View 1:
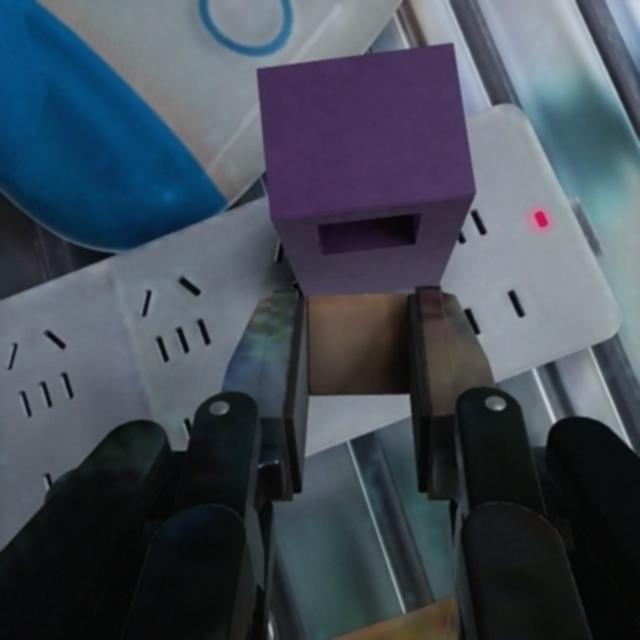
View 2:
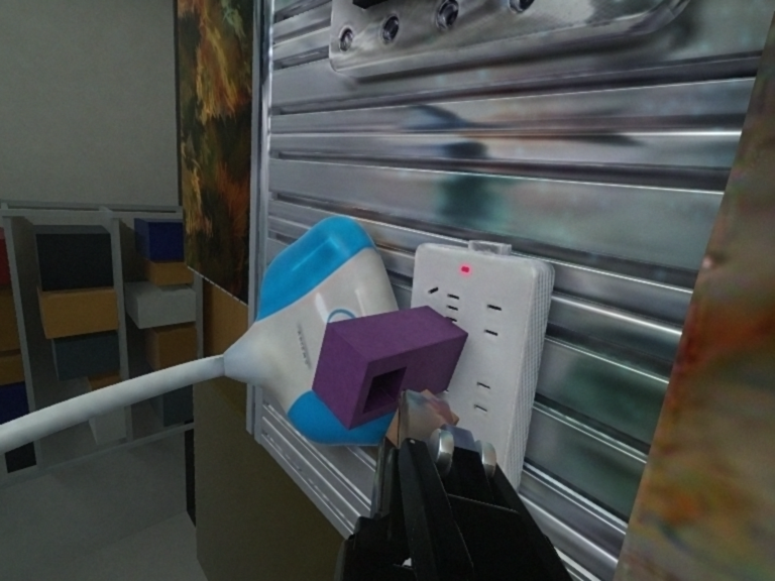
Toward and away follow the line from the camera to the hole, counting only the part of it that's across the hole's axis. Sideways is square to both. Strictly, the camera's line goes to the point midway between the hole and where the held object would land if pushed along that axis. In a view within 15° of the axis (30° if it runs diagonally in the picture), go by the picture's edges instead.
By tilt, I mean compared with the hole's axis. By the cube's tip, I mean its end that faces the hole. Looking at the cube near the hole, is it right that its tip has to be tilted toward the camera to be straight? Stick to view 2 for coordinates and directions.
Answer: No
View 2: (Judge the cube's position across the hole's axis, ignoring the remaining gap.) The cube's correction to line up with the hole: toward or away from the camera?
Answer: Toward
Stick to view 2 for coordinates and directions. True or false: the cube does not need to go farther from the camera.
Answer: True
